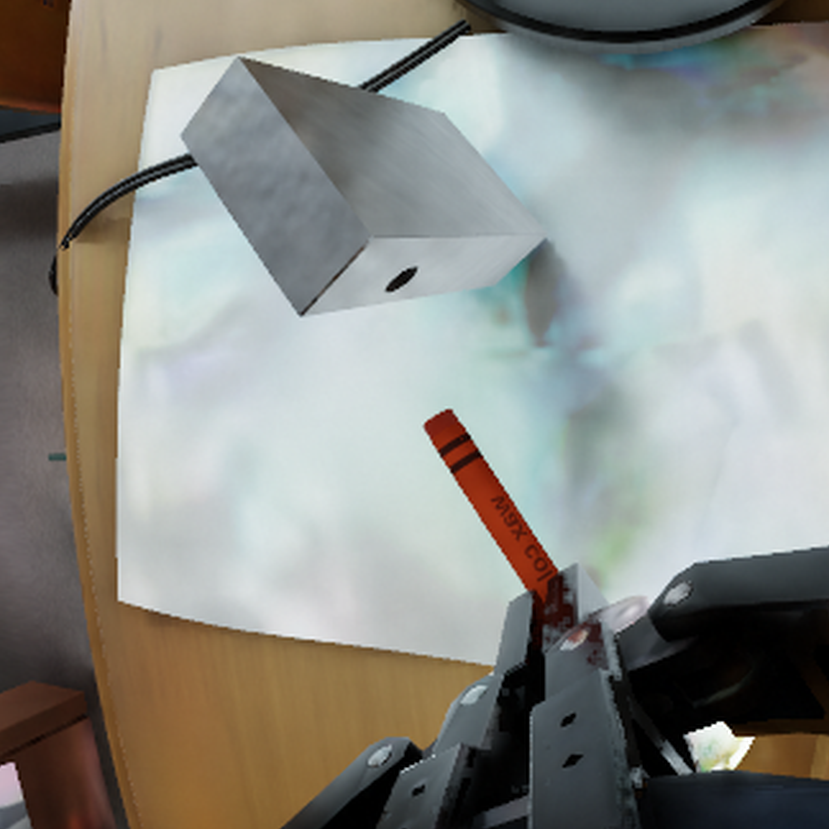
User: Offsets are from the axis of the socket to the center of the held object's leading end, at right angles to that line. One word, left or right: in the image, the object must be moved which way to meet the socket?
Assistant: right
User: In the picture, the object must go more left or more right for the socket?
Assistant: More right
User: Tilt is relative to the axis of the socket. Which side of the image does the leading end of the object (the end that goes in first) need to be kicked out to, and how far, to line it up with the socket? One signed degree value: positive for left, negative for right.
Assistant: 4°
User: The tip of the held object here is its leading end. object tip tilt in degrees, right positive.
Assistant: 4
